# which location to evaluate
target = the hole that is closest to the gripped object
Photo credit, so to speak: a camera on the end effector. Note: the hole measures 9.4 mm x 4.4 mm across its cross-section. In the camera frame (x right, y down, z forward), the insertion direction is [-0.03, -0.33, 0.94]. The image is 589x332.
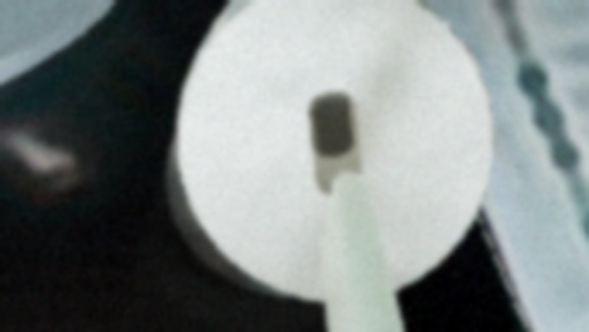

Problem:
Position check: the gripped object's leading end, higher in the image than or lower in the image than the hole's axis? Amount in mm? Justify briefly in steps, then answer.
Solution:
Leading end at [344, 221], hole at [335, 144]
Gap along the axis ≈ 24.3 mm
Pushed straight in, it lands at [337, 181]
Its miss has a component of 37.1 px down in the image
Scale that way ≈ 10.95 px/mm
Offset = 37.1 / 10.95 = 3.4 mm
=> Lower, 3.4 mm

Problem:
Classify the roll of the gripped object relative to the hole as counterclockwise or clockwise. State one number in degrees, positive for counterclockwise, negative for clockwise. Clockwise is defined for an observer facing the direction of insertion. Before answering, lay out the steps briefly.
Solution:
Across its leading end, its midline runs from [326, 218] to [363, 224]
Matched to the hole, that would run from [326, 223] to [363, 219]
So it's rolled about 16° clockwise
=> -16

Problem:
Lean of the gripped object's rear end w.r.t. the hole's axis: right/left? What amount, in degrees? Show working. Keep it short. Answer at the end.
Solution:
Leading end at [344, 221]
30 mm back along its center line: [357, 298]
If it were straight, that would be at [357, 289]
The difference has a component of 0.1 px left
At about 14.63 px/mm, that's 0.1 / 14.63 = 0.0 mm
Its rear end leans asin(0.0 / 30) = 0° that way
=> 0 deg

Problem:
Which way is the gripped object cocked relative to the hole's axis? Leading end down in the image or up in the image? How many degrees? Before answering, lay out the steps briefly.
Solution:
Leading end at [344, 221]
30 mm back along its center line: [357, 298]
If it were straight, that would be at [357, 289]
The difference has a component of 9.1 px down in the image
At about 14.54 px/mm, that's 9.1 / 14.54 = 0.6 mm
Its rear end leans asin(0.6 / 30) = 1° that way, so its leading end points up in the image
=> Up, 1 deg

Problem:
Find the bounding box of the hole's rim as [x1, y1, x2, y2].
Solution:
[308, 91, 362, 195]

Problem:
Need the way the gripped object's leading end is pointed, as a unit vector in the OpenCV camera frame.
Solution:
[-0.03, -0.35, 0.93]
